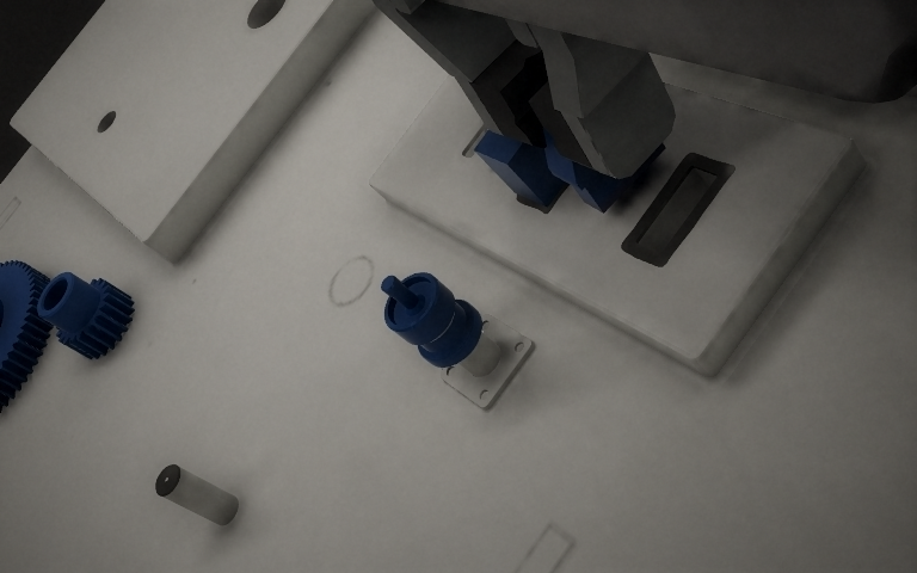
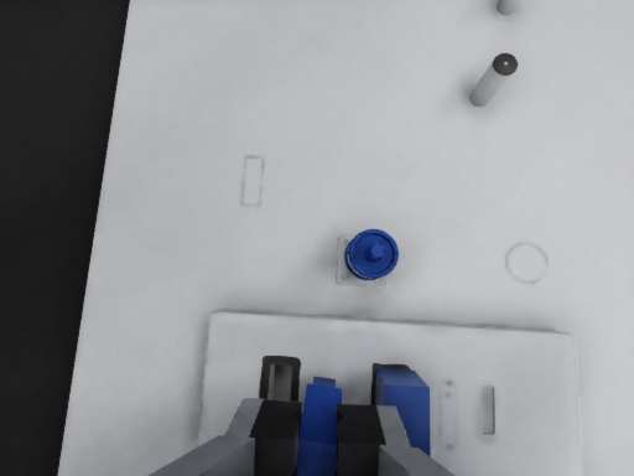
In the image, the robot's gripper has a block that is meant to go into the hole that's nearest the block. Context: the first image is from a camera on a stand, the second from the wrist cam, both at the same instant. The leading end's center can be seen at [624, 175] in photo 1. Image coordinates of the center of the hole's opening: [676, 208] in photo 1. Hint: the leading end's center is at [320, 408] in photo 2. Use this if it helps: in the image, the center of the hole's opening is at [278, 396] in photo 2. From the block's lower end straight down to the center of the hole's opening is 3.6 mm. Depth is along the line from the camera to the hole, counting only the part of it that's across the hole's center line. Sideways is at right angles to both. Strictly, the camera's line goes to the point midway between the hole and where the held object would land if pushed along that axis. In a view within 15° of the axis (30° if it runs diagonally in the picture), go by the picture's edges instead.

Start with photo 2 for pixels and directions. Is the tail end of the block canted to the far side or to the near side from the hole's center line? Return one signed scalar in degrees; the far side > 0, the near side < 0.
5
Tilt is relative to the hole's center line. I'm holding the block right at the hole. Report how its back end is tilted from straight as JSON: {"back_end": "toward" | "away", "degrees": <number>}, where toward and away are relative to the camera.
{"back_end": "away", "degrees": 5}
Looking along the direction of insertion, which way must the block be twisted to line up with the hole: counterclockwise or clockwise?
counterclockwise
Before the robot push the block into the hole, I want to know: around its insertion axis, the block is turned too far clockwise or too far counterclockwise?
Too far clockwise
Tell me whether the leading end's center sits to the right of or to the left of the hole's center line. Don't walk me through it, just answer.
right
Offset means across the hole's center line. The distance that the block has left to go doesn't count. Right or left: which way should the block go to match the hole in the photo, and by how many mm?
Left, 13 mm
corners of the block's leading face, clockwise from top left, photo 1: [645, 137], [666, 147], [603, 213], [584, 202]
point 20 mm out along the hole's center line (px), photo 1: [627, 150]
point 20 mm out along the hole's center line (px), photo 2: [265, 423]
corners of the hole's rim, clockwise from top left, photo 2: [269, 363], [292, 365], [288, 430], [264, 428]
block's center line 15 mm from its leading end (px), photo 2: [318, 436]
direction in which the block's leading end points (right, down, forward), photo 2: [0.05, 0.05, 1.00]
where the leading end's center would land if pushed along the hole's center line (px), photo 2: [321, 404]
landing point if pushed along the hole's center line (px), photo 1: [633, 185]
